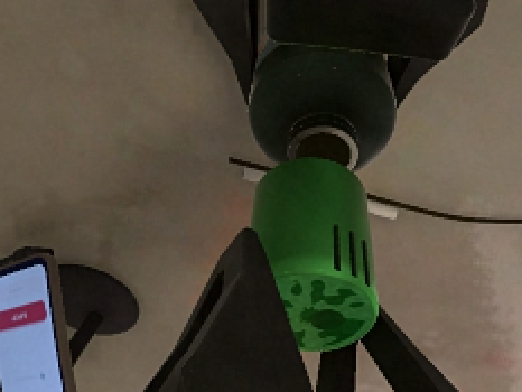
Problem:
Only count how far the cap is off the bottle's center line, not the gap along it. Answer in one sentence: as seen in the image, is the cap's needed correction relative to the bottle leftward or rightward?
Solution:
Its needed correction is rightward.

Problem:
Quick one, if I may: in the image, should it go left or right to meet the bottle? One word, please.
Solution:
right

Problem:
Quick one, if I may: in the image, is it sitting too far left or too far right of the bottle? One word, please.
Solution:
left

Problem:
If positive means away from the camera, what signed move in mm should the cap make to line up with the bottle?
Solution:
+2 mm
